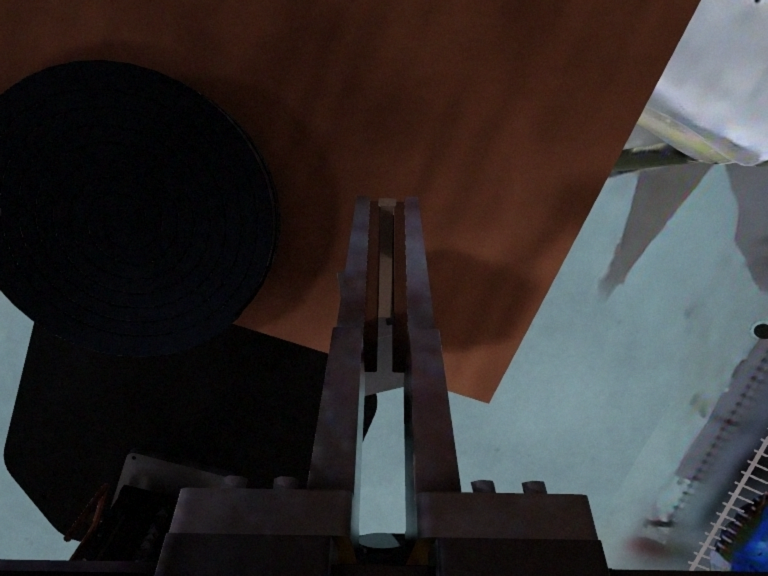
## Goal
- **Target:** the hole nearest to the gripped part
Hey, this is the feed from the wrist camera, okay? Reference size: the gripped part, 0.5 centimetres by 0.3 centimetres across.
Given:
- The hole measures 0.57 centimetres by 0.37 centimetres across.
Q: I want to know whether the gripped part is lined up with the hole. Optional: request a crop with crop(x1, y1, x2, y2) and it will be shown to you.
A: crop(330, 250, 430, 350)
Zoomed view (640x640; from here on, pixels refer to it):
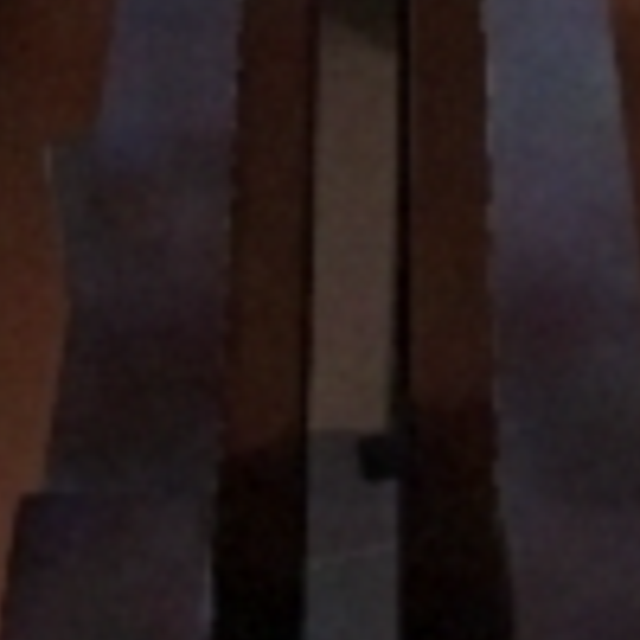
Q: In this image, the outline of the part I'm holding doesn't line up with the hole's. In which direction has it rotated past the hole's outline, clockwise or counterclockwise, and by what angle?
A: Clockwise, 13°.
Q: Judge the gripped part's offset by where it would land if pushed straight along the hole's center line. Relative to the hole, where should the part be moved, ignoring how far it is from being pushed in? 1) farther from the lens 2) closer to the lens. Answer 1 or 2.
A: 2
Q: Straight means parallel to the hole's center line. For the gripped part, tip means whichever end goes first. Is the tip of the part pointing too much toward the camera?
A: No
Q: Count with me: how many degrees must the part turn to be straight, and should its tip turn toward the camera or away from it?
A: 9 degrees, toward the camera.
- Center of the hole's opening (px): (405, 451)
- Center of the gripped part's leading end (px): (348, 409)
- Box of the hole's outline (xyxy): [353, 418, 458, 485]
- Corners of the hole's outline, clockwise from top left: (353, 439), (445, 418), (458, 464), (365, 485)
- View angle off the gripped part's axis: 34 degrees
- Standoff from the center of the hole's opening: 2 mm
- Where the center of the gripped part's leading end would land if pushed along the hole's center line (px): (353, 434)
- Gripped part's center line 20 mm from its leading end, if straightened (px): (302, 168)
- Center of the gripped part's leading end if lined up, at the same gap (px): (401, 427)
